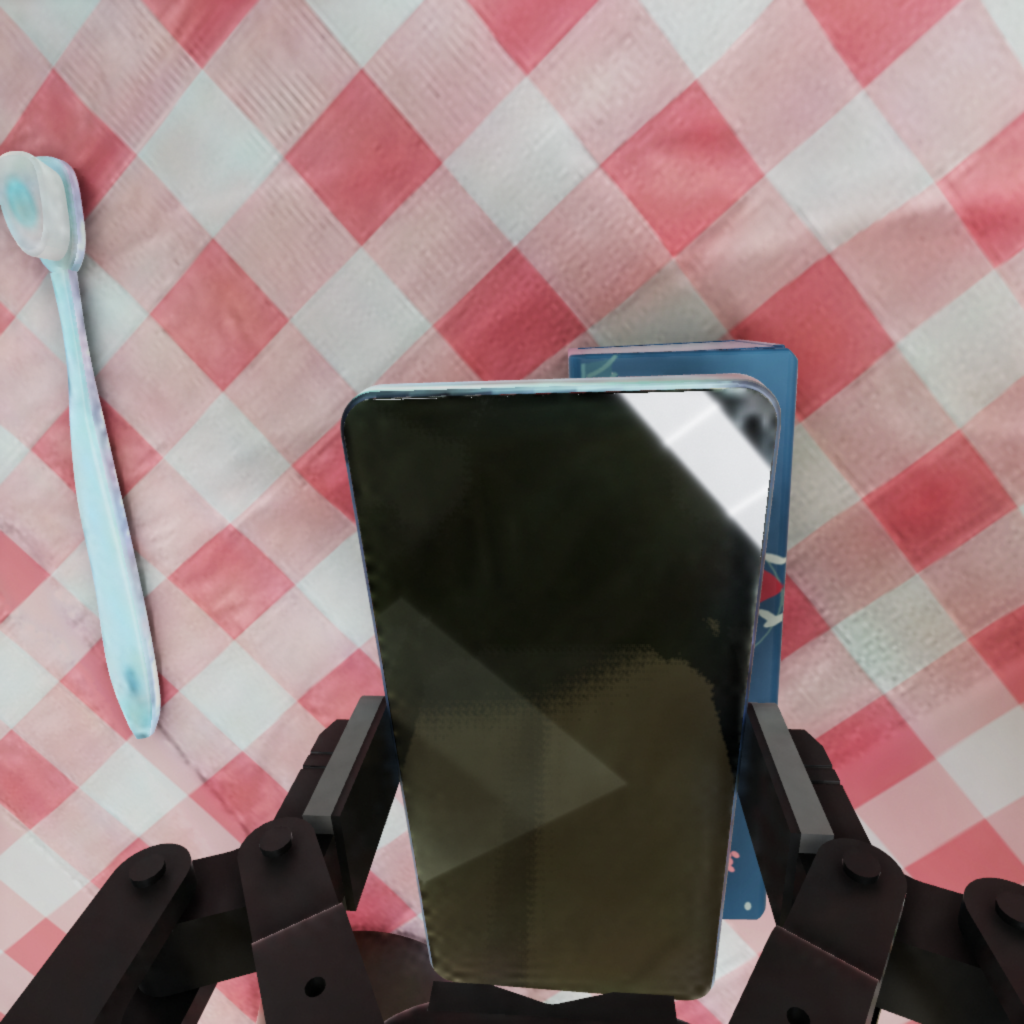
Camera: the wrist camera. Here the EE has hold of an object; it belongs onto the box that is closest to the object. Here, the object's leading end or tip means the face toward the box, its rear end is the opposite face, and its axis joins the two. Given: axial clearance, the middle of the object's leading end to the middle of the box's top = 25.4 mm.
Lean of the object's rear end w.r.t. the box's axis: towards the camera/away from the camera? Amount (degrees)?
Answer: Away, 8°

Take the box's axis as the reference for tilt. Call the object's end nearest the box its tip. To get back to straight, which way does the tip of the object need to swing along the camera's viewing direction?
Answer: Away from the camera

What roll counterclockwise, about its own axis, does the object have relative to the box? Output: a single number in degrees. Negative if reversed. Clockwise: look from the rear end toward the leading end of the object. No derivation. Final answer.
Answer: -1

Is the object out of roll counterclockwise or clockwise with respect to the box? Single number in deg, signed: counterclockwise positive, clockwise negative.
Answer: -1

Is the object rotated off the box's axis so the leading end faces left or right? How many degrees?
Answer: Right, 2°
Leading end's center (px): (563, 734)
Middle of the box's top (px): (680, 671)
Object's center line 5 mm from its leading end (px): (562, 750)
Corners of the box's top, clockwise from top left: (573, 354), (799, 343), (765, 924), (589, 920)
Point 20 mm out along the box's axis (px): (694, 715)
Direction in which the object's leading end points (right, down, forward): [0.09, -0.40, 0.91]
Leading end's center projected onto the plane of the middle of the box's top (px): (563, 676)
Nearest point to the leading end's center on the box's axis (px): (698, 729)
